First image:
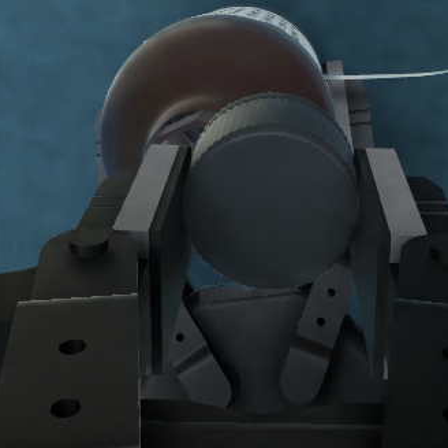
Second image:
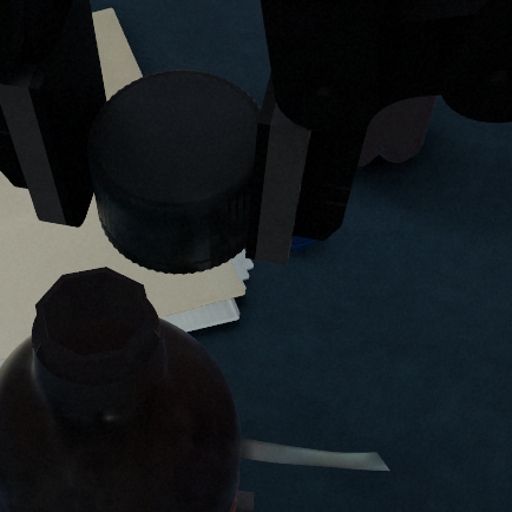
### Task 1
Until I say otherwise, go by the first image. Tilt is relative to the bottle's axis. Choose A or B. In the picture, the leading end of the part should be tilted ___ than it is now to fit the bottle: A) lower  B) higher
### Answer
A
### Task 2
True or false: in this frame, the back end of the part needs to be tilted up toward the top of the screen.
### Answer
True
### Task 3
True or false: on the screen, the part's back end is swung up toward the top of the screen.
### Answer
False
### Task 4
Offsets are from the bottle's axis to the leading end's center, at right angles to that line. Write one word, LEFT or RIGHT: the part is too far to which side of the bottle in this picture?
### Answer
RIGHT
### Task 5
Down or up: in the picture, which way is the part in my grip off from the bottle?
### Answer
up
